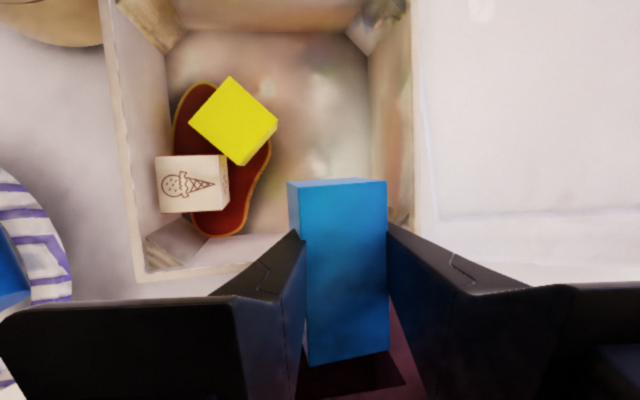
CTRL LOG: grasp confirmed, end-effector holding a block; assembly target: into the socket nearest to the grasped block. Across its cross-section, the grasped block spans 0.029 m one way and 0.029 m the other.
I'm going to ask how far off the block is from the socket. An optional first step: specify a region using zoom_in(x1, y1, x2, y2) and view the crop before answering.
zoom_in(180, 30, 550, 400)
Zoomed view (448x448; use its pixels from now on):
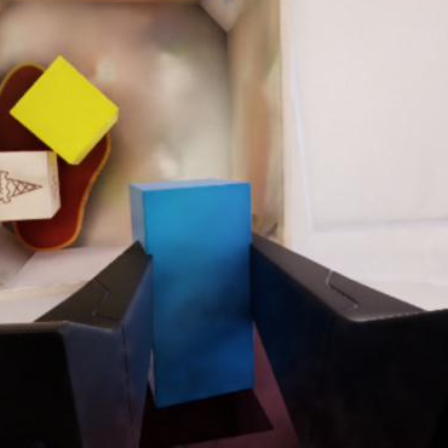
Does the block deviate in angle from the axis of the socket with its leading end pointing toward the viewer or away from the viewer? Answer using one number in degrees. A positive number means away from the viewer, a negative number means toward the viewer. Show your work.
If it were straight, the block would be seen about 57° from end-on
It's seen about 57° from end-on
Its tail end leans 57 - 57 = 0°
Answer: 0
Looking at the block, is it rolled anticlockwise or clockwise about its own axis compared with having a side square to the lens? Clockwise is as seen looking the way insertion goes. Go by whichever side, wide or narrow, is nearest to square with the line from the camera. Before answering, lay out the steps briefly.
Across its leading end, its midline runs from [147, 377] to [234, 359]
Square to the camera, that would run from [146, 369] to [238, 367]
So it's rolled about 16° anticlockwise
Answer: anticlockwise
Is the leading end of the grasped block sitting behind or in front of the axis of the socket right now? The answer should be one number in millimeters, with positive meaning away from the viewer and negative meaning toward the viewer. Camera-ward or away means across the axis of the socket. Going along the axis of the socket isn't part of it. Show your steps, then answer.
Leading end at [192, 368], socket at [193, 394]
Gap along the axis ≈ 0.6 mm
Pushed straight in, it lands at [192, 370]
Its miss has a component of 24.0 px away from the viewer
Scale that way ≈ 2.1 px/mm
Offset = 24.0 / 2.1 = 11.4 mm
Answer: 11.4
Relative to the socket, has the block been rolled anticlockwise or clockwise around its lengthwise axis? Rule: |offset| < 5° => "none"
anticlockwise
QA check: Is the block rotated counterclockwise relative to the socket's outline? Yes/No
Yes
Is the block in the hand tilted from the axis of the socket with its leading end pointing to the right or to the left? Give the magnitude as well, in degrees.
1° left
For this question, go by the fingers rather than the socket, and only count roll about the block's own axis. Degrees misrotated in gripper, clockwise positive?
-12°
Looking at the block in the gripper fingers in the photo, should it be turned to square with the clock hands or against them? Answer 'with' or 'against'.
with
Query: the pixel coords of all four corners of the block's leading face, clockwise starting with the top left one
[140, 352], [218, 338], [255, 387], [156, 409]
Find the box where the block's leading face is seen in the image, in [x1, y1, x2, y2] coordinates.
[140, 338, 255, 409]
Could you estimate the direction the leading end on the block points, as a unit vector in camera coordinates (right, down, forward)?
[0.05, 0.99, 0.13]
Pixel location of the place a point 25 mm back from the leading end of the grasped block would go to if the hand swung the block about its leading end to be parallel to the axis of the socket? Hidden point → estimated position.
[187, 292]
